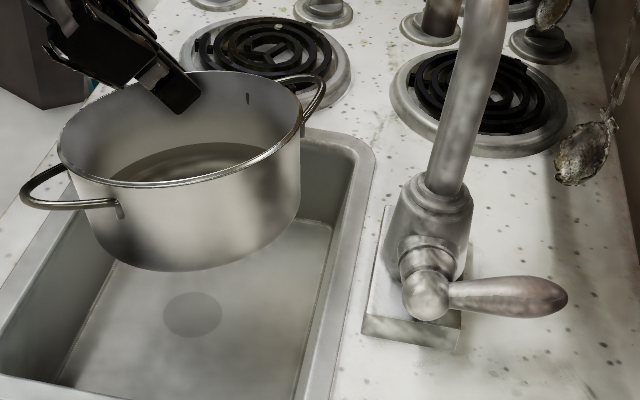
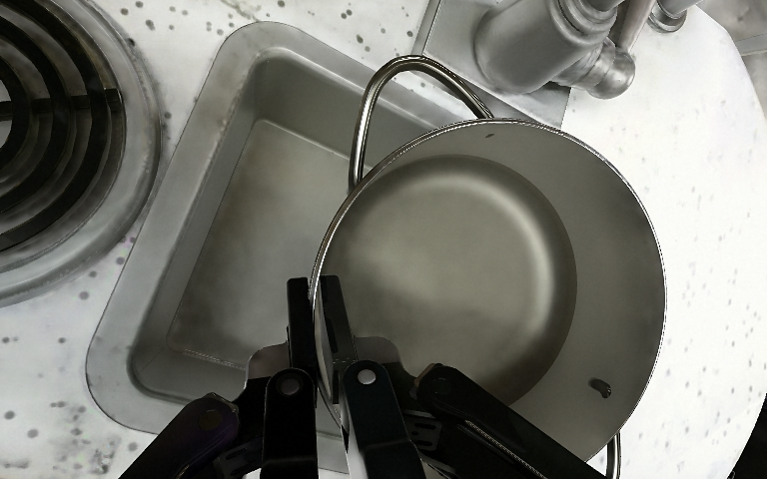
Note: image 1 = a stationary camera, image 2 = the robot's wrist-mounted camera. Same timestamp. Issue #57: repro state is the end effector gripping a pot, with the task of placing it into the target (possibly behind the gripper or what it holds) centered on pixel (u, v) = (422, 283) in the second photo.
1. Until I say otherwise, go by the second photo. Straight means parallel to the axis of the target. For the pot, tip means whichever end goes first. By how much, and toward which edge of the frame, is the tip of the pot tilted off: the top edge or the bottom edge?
8° toward the top edge
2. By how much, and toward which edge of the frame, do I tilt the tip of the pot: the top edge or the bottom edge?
8° toward the bottom edge
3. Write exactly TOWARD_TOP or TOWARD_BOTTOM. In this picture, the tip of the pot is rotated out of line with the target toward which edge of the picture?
TOWARD_TOP
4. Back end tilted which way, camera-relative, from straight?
Toward the camera.
